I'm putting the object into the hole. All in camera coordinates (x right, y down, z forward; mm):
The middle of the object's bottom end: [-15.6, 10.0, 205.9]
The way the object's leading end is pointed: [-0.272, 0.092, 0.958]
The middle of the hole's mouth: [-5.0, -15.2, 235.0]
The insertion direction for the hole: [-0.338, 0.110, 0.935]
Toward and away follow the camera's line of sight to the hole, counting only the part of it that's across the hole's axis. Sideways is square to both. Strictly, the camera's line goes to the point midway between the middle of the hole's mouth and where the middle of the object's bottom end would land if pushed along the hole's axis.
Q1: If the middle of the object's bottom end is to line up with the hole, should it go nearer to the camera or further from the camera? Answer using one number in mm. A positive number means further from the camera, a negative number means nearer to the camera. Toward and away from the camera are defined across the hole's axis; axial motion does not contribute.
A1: 28.7
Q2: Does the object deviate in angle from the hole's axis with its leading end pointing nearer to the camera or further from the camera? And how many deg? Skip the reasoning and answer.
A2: 4.1° further
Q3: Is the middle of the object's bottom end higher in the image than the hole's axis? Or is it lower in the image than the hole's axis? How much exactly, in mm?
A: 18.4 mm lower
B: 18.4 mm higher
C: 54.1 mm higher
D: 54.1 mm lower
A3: A
